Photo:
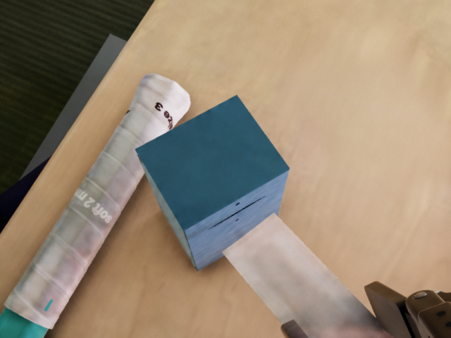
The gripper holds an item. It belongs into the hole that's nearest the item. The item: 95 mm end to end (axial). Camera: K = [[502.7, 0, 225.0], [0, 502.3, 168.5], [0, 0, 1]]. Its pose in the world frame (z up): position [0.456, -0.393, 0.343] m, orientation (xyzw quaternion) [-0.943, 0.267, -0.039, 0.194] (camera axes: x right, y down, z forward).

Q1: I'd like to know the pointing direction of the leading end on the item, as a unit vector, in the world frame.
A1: [-0.11, 0.97, -0.22]

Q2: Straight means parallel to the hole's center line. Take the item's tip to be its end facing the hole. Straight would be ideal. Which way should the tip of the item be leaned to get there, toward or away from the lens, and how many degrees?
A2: Toward the lens, 11.9°

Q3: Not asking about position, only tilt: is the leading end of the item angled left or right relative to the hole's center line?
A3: left

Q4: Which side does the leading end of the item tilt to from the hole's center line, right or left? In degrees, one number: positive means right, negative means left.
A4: -8.4

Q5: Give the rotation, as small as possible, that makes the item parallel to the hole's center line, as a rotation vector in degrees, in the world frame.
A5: [13, 0, -7]
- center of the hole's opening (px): (237, 212)
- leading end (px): (248, 232)
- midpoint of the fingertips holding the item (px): (336, 322)
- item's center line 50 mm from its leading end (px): (311, 302)
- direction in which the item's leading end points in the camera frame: [-0.59, -0.62, 0.52]
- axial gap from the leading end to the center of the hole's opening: 13.3 mm
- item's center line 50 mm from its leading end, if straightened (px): (301, 314)
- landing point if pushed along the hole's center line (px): (235, 212)
